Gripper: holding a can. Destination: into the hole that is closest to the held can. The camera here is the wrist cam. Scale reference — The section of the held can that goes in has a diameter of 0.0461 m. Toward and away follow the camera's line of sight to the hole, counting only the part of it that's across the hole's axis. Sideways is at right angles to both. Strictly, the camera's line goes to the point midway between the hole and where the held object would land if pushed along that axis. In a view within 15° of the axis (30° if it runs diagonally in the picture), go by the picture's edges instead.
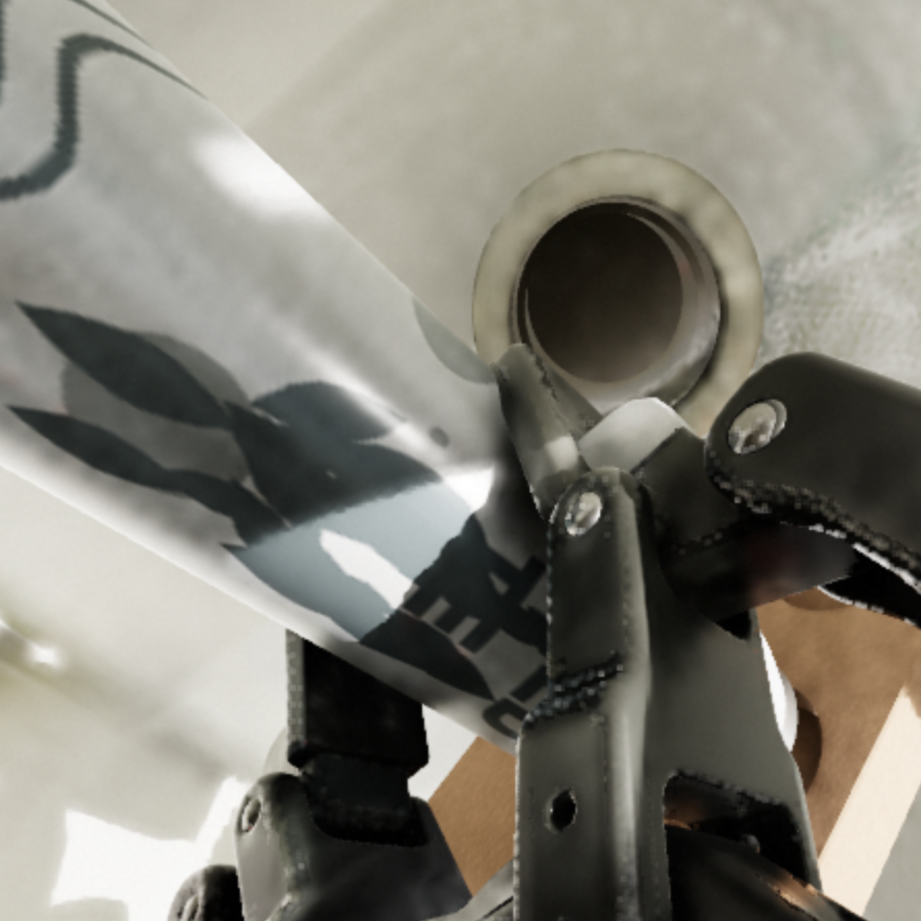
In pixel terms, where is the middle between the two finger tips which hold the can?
(439, 495)
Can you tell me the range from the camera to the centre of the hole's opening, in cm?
16.1 cm
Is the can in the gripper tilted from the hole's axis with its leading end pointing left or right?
Right
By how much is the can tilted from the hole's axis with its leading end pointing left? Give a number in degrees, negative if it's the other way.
-9
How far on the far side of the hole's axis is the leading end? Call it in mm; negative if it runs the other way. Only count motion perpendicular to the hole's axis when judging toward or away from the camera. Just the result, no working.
-4
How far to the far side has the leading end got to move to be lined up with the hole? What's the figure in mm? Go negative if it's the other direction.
4
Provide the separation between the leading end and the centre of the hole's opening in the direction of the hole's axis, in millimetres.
12
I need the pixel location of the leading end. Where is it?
(713, 735)
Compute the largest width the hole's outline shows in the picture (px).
199
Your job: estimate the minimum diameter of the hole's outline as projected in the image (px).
148
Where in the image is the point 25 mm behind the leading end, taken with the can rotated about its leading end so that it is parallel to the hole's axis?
(654, 667)
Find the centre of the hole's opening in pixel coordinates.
(727, 757)
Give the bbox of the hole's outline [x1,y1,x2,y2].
[644, 678, 822, 852]
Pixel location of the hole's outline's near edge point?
(782, 821)
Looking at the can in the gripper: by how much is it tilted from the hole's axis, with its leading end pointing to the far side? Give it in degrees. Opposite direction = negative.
2
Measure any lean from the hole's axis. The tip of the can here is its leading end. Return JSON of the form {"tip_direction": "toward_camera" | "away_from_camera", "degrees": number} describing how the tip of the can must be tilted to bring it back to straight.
{"tip_direction": "toward_camera", "degrees": 2}
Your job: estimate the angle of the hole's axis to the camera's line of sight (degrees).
45
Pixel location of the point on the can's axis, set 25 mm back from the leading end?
(642, 682)
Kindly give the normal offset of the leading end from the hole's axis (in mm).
4
